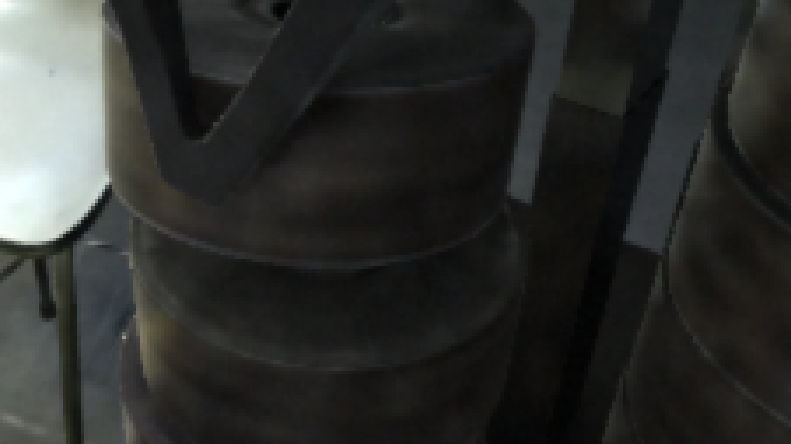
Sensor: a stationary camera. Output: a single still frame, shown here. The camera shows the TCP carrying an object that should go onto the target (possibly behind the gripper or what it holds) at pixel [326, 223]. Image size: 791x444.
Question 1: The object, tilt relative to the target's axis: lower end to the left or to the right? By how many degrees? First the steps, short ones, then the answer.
Lower end at [304, 163]
10 mm back along its center line: [307, 126]
If it were straight, that would be at [305, 129]
The difference has a component of 2.0 px to the right
At about 4.16 px/mm, that's 2.0 / 4.16 = 0.5 mm
Its top leans asin(0.5 / 10) = 3° that way, so its lower end points to the left
Final answer: 3° left

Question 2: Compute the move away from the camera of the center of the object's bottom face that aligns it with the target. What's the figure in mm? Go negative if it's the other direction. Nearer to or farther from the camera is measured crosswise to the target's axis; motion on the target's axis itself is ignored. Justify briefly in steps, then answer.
Lower end at [304, 163], target at [326, 223]
Gap along the axis ≈ 11.0 mm
Pushed straight on, it lands at [303, 198]
Its miss has a component of 23.4 px further from the camera
Scale that way ≈ 2.43 px/mm
Offset = 23.4 / 2.43 = 9.6 mm
Final answer: -9.6

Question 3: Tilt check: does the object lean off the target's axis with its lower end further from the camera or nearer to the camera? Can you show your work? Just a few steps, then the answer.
If it were straight, the object would be seen about 55° from end-on
It's seen about 63° from end-on
Its top leans 63 - 55 = 8° further from the camera, so its lower end points nearer to the camera
Final answer: Nearer
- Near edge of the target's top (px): [324, 368]
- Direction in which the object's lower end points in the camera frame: [-0.03, 0.87, 0.49]
